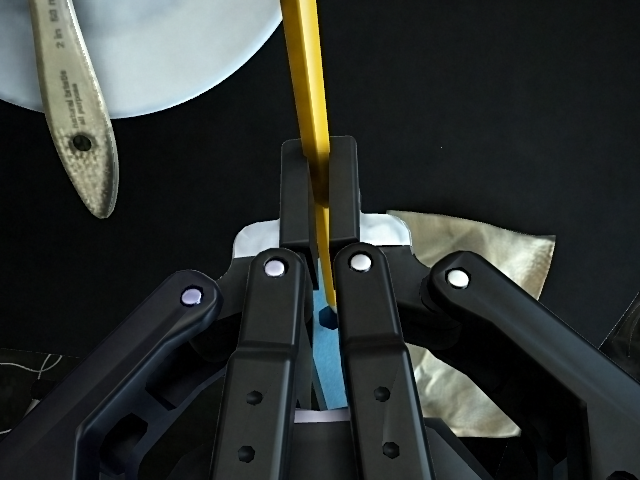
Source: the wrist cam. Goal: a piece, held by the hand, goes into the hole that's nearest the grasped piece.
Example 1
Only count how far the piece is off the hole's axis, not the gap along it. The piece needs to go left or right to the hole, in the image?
Left

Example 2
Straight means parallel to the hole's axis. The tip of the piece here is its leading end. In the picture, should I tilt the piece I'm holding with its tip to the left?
Yes

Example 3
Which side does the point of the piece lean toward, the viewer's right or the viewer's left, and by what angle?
The viewer's right, 4°

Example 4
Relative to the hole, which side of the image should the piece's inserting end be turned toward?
Left
